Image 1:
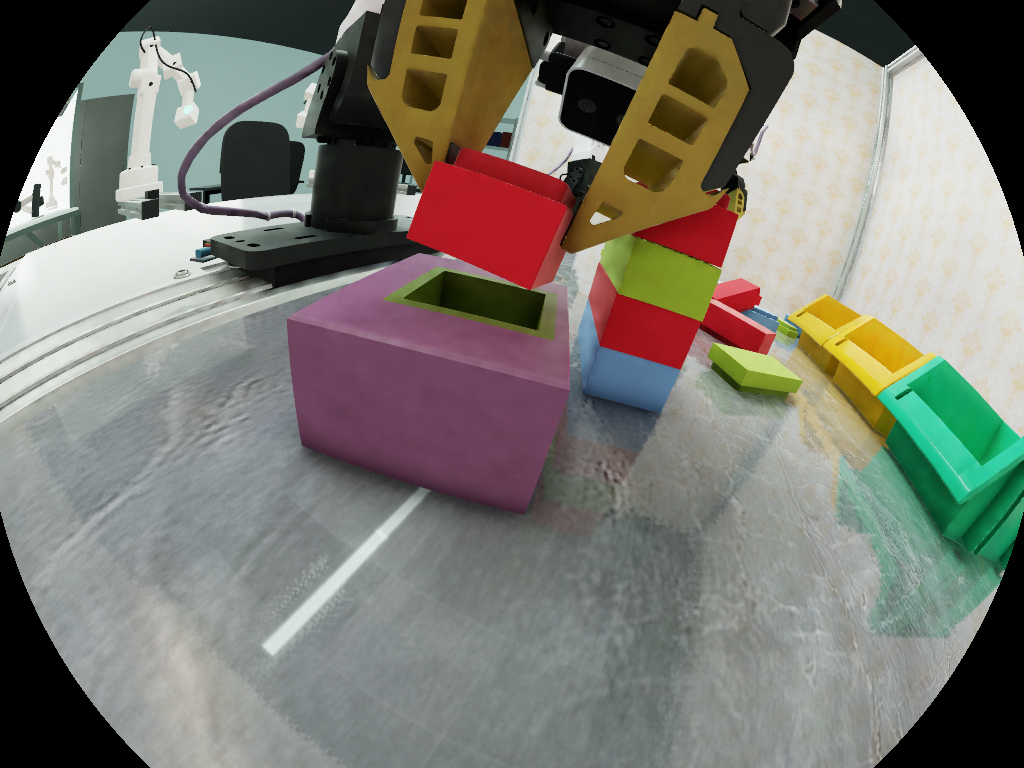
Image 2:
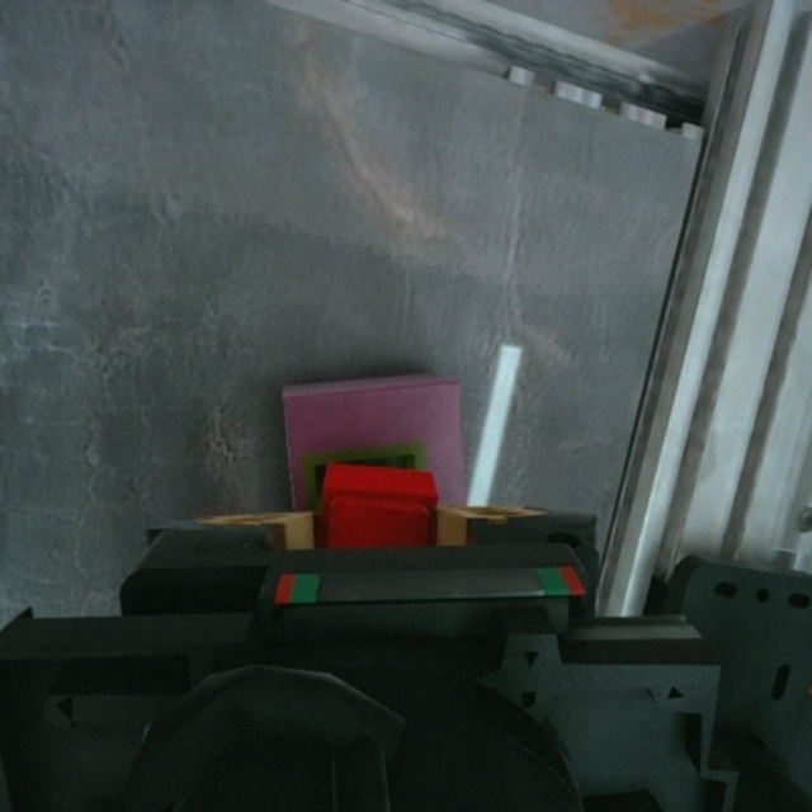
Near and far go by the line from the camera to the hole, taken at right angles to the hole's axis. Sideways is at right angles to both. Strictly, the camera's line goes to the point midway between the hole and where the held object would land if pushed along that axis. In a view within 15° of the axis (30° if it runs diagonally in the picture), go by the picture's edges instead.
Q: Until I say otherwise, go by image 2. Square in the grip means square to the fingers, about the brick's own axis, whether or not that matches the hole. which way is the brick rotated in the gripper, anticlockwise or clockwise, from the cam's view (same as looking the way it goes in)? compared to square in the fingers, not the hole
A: clockwise
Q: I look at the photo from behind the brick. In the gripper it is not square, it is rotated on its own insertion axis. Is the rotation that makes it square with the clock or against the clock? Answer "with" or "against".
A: against
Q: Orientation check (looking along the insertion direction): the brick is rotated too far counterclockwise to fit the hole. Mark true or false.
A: False
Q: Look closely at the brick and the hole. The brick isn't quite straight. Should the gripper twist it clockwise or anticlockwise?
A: anticlockwise
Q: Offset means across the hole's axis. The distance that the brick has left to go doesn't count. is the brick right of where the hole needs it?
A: yes
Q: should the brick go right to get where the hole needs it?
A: no
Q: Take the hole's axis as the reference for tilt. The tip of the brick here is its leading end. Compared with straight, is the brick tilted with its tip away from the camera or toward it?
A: It's tilted with its tip toward the camera.
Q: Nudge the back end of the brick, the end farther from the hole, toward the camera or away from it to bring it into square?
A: Toward the camera
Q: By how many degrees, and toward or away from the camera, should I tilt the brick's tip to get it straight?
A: 2 degrees, away from the camera.
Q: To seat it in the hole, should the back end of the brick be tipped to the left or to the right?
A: right
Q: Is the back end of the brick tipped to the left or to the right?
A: left
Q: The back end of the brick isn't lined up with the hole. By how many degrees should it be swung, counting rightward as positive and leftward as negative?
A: +11°
